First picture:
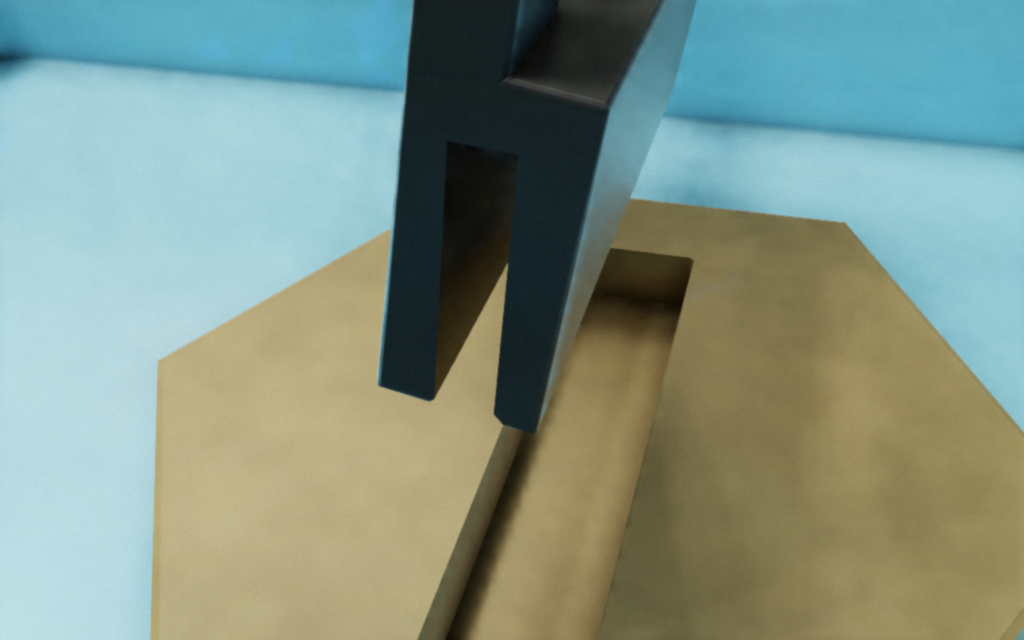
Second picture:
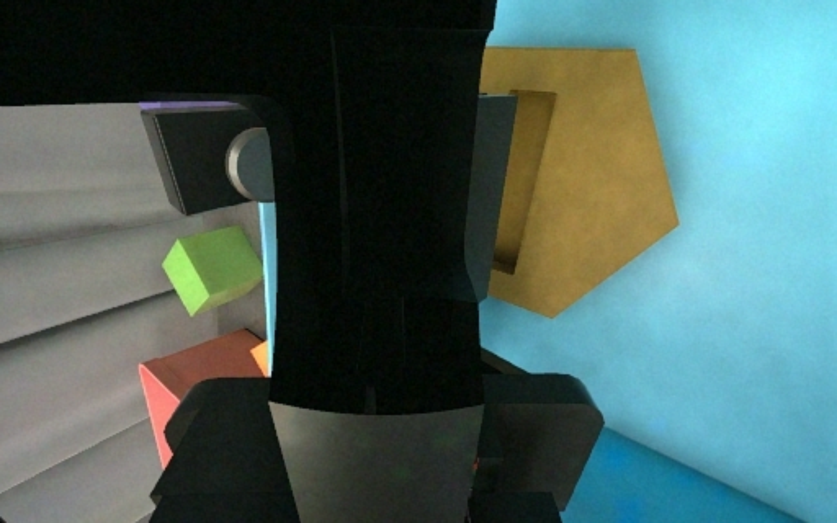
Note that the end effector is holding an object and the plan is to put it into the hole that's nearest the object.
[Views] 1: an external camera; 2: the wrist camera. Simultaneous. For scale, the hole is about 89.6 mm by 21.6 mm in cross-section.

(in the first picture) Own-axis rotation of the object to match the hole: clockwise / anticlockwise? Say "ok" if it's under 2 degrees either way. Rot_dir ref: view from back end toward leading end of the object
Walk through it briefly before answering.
Across its leading end, its midline runs from (499, 187) to (621, 221)
Matched to the hole, that would run from (499, 187) to (621, 221)
So it's rolled about 0°
Answer: ok
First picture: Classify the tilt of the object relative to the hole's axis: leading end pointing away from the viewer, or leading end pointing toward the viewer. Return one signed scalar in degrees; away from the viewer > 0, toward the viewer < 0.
-4
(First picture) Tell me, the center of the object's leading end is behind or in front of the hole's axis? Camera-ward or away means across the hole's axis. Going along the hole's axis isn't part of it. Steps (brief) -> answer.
The first picture: leading end at (560, 204), hole at (575, 429)
The second picture: leading end at (484, 206), hole at (512, 189)
Let g be the gap along the axis, d the offset away from the first picture's camera, and s the offset to the right in the first picture
s ≈ -1.1 mm
In the first picture it looks 28.2 mm out along the axis: 0.68 g + 0.73 d = 28.2
In the second picture it looks 2.2 mm across the axis (down is positive): 0.95 d - 0.31 s = 2.2
Solving: g = 39.4 mm, d = 2.0 mm
Answer: behind
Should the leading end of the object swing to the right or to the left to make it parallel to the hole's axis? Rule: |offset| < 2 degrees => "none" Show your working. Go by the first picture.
Leading end at (560, 204)
20 mm back along its center line: (591, 54)
If it were straight, that would be at (554, 57)
The difference has a component of 36.5 px to the right
At about 8.85 px/mm, that's 36.5 / 8.85 = 4.1 mm
Its back end leans asin(4.1 / 20) = 12° that way, so its leading end points to the left
Answer: right
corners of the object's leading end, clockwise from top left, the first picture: (574, 66), (672, 92), (535, 439), (373, 389)
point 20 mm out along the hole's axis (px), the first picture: (572, 329)
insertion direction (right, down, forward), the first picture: [0.06, 0.75, 0.66]
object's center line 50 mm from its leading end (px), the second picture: (396, 242)
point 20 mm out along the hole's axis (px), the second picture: (498, 195)
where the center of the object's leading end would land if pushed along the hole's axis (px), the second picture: (514, 193)
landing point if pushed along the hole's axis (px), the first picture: (567, 420)
